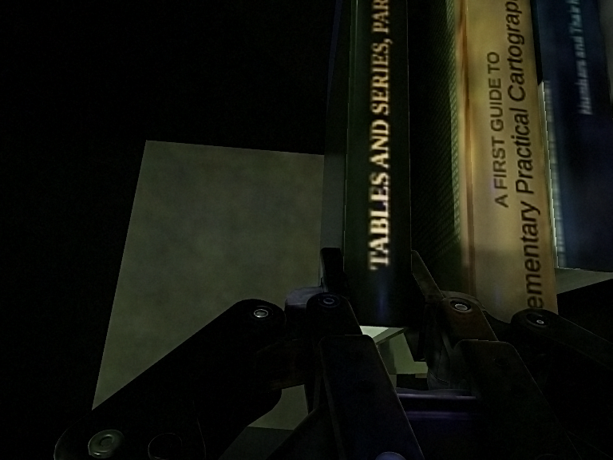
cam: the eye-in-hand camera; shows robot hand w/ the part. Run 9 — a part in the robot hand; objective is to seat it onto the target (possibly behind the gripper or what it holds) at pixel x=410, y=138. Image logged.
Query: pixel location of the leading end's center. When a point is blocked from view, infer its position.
(371, 134)
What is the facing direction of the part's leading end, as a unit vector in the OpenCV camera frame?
[1.00, 0.06, 0.01]
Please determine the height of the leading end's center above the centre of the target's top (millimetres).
20.6 mm
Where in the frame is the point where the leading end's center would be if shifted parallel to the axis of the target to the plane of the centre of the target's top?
(407, 138)
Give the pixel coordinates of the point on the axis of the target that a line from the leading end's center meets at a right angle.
(372, 135)
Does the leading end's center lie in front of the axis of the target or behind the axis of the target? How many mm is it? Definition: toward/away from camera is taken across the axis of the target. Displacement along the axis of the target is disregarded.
Can't tell exactly from this view: somewhere between 0.0 mm and 11.0 mm behind. I'd look again from closer, or from another side.
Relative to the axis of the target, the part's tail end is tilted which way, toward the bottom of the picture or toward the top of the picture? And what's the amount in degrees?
Down, 1.2°
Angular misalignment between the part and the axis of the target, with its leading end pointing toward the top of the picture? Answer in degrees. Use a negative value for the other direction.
1.2
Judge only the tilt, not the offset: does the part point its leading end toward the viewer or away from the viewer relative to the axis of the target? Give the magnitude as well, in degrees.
Away, 0.3°
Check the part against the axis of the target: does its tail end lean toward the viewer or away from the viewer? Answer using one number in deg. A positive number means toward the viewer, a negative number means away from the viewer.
0.3
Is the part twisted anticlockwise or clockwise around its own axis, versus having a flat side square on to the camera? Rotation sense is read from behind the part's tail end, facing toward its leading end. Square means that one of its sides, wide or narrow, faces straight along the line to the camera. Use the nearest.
Anticlockwise
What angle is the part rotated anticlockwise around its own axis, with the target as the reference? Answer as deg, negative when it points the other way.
1.0
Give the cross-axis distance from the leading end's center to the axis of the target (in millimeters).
6.6 mm
